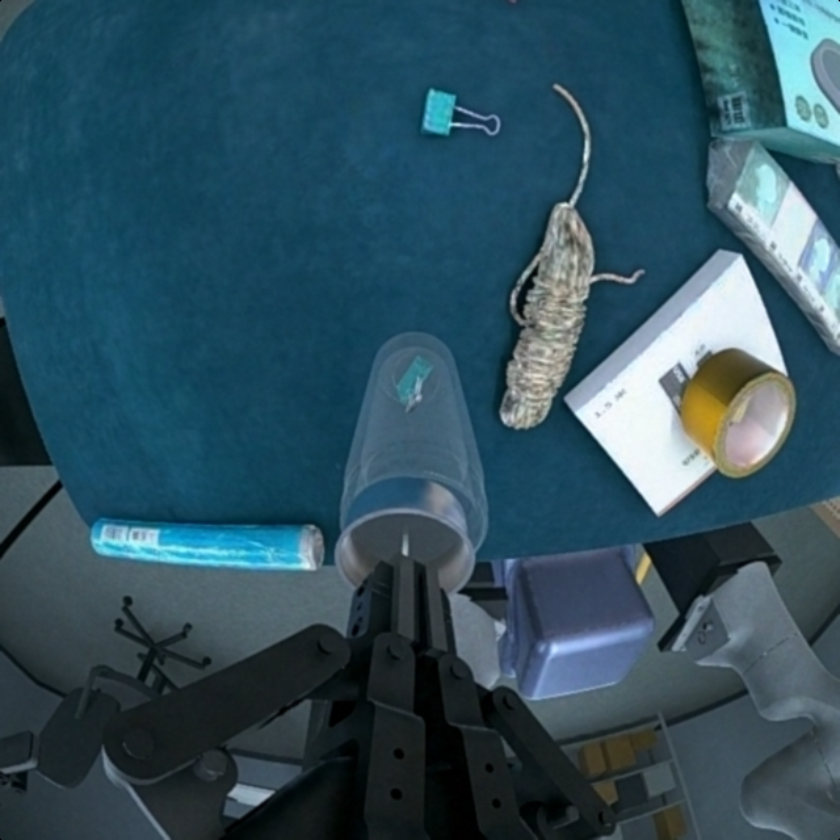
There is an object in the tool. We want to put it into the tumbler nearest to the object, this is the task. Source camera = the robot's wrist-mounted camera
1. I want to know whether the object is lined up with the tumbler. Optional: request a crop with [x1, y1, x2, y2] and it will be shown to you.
[270, 350, 550, 630]
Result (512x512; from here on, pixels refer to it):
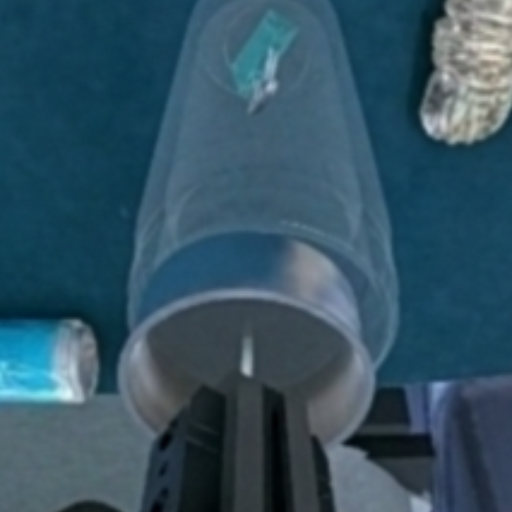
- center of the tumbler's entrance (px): [263, 330]
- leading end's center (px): [248, 321]
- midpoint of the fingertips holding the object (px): [240, 438]
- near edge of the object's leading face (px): [249, 230]
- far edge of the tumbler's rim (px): [261, 409]
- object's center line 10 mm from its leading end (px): [247, 352]
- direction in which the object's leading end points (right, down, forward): [0.00, -0.42, 0.91]
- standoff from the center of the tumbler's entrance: 2.8 mm
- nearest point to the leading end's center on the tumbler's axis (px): [263, 339]
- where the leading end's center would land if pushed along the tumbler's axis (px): [248, 313]

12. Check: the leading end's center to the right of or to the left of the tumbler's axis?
left

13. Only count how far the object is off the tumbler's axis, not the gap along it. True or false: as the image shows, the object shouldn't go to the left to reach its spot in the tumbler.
True

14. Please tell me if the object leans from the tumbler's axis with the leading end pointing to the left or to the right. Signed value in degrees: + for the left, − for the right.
-1

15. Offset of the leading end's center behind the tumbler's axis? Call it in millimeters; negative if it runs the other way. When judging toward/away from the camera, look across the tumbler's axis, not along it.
-5.3
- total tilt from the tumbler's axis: 3°
